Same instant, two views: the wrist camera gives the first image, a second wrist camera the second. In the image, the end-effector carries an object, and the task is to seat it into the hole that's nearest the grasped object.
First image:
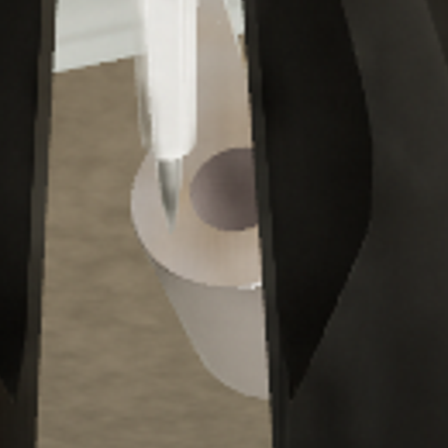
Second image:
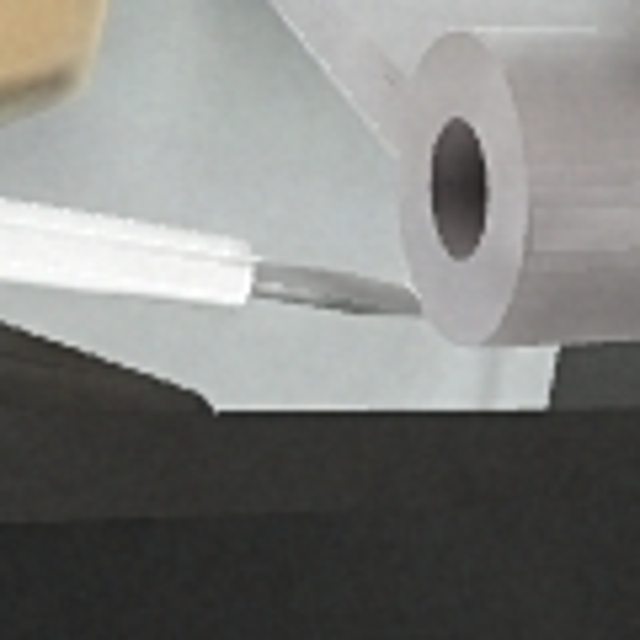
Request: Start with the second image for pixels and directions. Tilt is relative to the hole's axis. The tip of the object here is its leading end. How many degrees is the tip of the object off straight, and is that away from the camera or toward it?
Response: 7°, away from the camera
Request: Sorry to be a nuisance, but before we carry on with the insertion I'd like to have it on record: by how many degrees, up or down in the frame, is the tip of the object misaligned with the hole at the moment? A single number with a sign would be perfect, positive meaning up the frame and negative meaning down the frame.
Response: -10°
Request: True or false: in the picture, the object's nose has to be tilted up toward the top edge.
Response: True
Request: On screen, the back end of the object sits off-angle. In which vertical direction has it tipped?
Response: Up
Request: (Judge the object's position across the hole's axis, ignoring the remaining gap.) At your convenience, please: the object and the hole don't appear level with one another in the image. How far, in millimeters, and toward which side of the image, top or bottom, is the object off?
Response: Toward the bottom, 9 mm
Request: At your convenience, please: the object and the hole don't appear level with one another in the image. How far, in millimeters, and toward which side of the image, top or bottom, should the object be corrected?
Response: Toward the top, 9 mm
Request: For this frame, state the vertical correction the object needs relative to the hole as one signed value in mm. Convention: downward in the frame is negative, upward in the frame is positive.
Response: +9 mm
